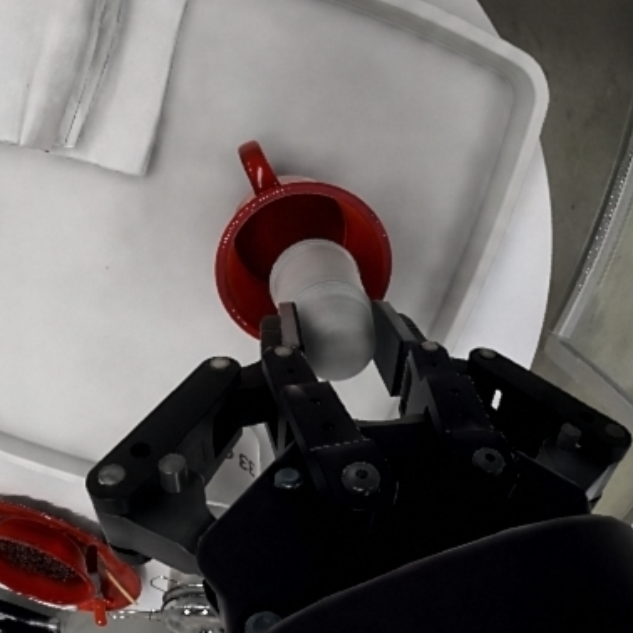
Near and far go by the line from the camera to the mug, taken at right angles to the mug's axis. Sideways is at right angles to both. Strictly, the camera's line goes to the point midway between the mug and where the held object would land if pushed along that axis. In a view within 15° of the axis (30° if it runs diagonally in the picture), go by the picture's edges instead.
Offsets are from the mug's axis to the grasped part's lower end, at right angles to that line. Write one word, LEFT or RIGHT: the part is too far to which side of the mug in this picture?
RIGHT
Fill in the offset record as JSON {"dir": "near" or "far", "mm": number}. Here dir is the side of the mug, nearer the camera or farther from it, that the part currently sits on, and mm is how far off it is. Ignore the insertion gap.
{"dir": "far", "mm": 5.4}
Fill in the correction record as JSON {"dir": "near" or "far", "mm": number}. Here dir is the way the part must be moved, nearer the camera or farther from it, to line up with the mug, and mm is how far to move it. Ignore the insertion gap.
{"dir": "near", "mm": 5.4}
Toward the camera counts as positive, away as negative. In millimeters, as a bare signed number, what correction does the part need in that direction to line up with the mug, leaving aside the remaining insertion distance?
5.4
